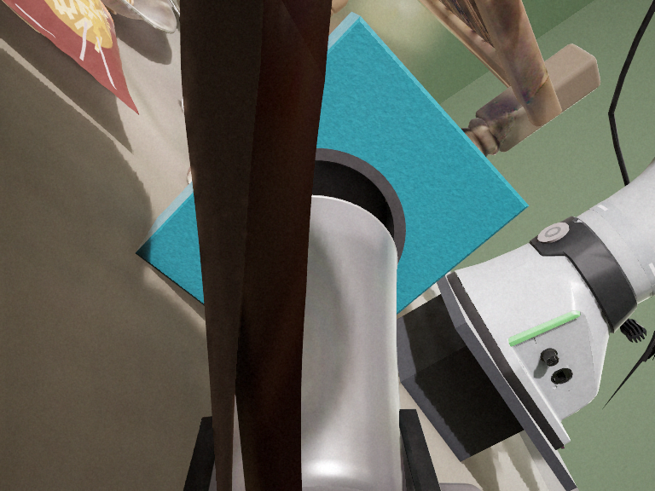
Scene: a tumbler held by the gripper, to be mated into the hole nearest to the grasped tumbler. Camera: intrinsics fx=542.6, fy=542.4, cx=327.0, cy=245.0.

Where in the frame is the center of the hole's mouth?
(316, 236)
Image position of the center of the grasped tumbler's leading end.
(308, 267)
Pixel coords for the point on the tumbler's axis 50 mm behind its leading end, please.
(310, 362)
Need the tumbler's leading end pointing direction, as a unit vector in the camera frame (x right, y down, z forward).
[-0.05, -0.65, 0.76]
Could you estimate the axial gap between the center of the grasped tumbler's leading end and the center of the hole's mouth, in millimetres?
39.5 mm
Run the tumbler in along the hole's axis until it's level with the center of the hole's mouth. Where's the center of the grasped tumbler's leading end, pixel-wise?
(307, 230)
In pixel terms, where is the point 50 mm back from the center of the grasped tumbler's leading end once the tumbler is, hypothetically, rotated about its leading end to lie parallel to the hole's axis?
(309, 335)
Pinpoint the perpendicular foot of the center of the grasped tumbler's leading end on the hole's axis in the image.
(318, 274)
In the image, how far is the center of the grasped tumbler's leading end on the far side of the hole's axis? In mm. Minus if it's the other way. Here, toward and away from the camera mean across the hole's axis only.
-3.4
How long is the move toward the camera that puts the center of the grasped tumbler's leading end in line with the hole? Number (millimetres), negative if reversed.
-3.4
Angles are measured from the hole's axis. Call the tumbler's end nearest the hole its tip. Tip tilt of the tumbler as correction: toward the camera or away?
As correction, the tip should be tilted 15° away from the camera.
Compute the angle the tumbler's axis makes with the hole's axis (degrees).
15°
